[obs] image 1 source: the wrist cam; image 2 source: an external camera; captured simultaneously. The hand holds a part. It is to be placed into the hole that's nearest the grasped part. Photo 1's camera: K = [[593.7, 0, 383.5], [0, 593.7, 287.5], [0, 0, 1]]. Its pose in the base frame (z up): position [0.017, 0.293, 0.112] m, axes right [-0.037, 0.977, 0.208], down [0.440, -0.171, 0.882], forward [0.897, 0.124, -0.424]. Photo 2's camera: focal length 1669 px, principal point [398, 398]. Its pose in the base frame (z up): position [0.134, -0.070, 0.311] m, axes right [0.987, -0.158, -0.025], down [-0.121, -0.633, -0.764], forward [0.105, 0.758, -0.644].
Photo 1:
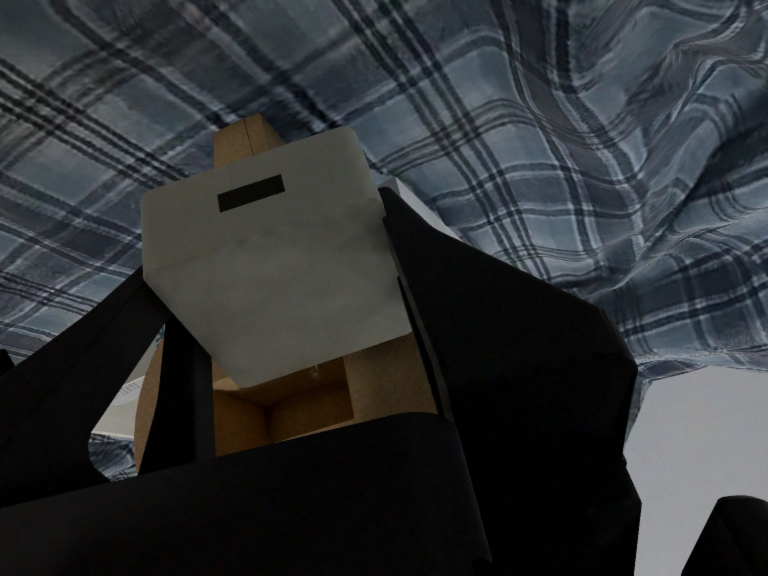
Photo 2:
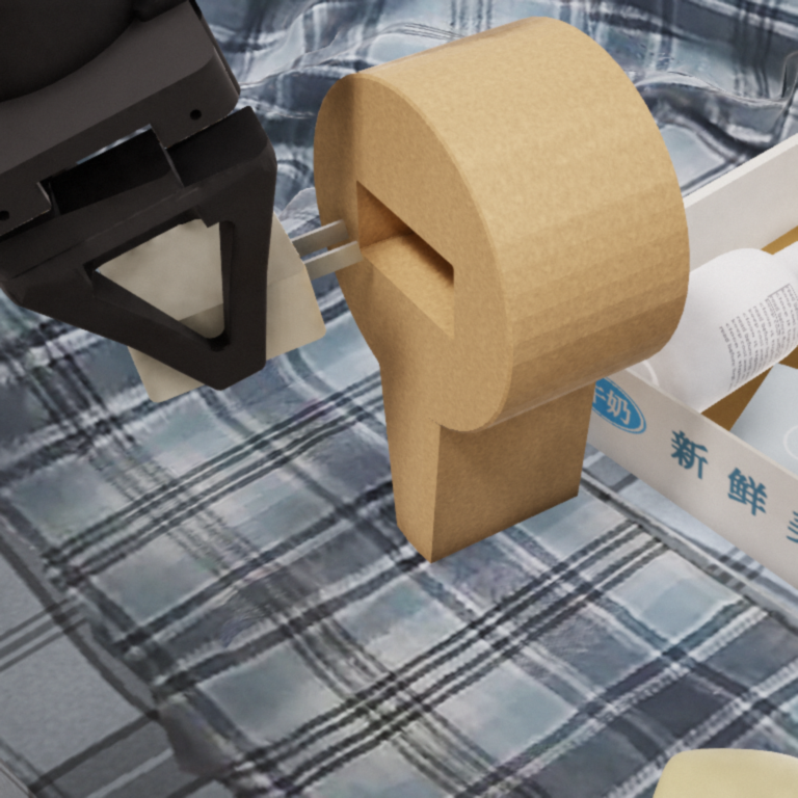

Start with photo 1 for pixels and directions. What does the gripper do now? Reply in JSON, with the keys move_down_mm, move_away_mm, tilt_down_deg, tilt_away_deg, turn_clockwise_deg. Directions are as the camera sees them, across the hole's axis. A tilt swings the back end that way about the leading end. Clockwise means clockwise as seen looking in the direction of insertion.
{"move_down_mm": 18.5, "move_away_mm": 13.9, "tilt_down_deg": 16, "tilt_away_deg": 3, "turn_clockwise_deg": 6}

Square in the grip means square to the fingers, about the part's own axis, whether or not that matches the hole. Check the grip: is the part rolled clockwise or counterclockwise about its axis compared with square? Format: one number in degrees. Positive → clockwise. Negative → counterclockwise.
-6
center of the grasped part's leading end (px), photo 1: [336, 356]
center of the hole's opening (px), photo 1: [272, 401]
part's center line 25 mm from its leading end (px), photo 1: [310, 308]
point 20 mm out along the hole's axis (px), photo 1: [233, 388]
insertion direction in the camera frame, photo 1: [0.34, 0.34, 0.88]
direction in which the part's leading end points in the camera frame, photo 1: [0.18, 0.56, 0.81]
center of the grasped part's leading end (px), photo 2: [352, 239]
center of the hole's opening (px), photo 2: [404, 258]
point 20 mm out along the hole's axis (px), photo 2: [336, 284]
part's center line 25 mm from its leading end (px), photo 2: [265, 273]
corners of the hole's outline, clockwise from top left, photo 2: [356, 179], [453, 266], [454, 341], [359, 251]
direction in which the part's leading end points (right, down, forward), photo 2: [0.92, -0.37, 0.11]
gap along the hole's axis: 3 mm
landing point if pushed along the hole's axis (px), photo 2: [360, 236]
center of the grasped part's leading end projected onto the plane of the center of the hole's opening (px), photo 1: [339, 358]

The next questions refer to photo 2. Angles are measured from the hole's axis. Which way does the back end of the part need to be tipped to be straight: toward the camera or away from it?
The back end needs to be tipped toward the camera.

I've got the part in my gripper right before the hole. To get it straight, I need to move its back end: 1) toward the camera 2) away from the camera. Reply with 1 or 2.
1
